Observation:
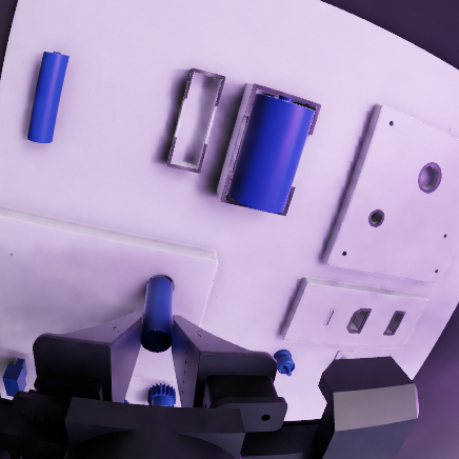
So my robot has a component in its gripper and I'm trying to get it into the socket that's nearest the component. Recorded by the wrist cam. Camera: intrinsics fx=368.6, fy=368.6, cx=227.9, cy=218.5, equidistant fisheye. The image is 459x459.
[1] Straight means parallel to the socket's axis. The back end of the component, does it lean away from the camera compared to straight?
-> Yes
